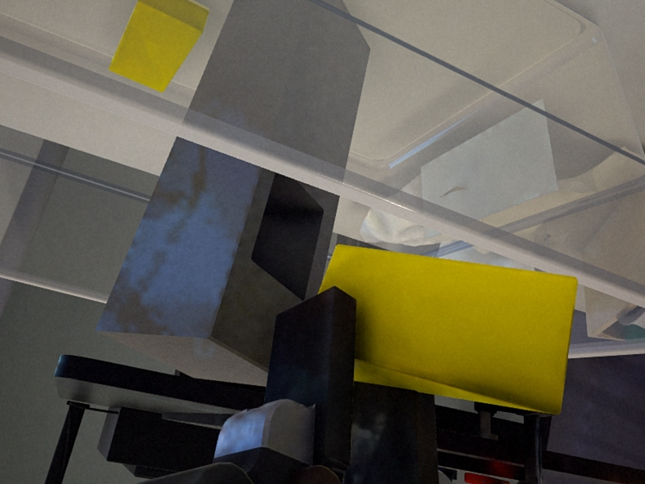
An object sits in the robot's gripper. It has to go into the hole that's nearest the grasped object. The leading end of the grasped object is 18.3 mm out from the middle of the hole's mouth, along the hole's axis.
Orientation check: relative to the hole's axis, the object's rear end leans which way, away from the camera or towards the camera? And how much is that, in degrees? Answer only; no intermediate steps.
Towards, 1°
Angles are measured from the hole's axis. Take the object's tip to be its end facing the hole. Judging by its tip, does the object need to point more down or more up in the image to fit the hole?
down
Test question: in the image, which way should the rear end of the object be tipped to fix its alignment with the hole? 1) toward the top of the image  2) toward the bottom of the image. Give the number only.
1
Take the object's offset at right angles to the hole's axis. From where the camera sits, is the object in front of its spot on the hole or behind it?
in front
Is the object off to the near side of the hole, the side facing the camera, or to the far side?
near
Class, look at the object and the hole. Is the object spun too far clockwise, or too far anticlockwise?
clockwise
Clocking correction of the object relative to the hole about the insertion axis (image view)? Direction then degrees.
CCW 3 deg
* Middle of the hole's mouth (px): (291, 232)
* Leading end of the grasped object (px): (336, 311)
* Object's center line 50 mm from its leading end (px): (533, 354)
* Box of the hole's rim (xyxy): [250, 161, 324, 302]
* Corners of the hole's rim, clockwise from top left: (278, 161), (324, 210), (303, 302), (250, 259)
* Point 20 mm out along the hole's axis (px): (349, 228)
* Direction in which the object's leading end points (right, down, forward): [-0.83, -0.04, 0.56]
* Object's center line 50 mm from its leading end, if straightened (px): (533, 317)
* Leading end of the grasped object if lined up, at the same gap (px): (344, 228)
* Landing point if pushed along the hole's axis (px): (281, 310)
